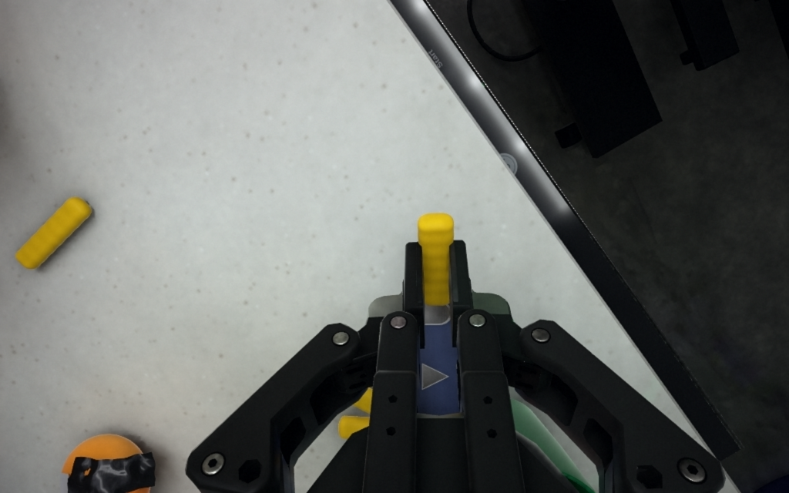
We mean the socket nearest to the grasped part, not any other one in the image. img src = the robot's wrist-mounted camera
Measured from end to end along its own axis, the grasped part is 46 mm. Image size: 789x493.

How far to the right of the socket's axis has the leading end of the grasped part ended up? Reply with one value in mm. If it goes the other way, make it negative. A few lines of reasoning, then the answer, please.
Leading end at (436, 300), socket at (430, 312)
Gap along the axis ≈ 10.1 mm
Pushed straight in, it lands at (436, 316)
Its miss has a component of 6.6 px right
Scale that way ≈ 2.24 px/mm
Offset = 6.6 / 2.24 = 2.9 mm
Answer: 2.9
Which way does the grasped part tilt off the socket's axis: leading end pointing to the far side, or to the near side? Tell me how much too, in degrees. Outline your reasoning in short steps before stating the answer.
Leading end at (436, 300)
30 mm back along its center line: (436, 248)
If it were straight, that would be at (437, 248)
The difference has a component of 0.3 px to the near side
At about 1.66 px/mm, that's 0.3 / 1.66 = 0.2 mm
Its back end leans asin(0.2 / 30) = 0° that way
Answer: 0°
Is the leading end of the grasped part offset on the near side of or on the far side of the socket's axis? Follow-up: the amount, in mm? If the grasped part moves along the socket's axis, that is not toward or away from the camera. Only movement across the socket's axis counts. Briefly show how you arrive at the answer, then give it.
Leading end at (436, 300), socket at (430, 312)
Gap along the axis ≈ 10.1 mm
Pushed straight in, it lands at (436, 316)
Its miss has a component of 3.7 px to the near side
Scale that way ≈ 1.69 px/mm
Offset = 3.7 / 1.69 = 2.2 mm
Answer: 2.2 mm to the near side
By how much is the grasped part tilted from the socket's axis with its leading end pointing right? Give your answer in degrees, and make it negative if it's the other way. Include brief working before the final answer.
Leading end at (436, 300)
30 mm back along its center line: (436, 248)
If it were straight, that would be at (437, 248)
The difference has a component of 1.1 px left
At about 2.56 px/mm, that's 1.1 / 2.56 = 0.4 mm
Its back end leans asin(0.4 / 30) = 1° that way, so its leading end points right
Answer: 1
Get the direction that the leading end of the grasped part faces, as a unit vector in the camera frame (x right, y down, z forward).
[0.07, 0.76, 0.65]
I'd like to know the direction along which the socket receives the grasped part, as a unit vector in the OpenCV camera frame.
[0.05, 0.76, 0.65]
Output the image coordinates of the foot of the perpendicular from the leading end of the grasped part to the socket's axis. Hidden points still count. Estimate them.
(429, 297)
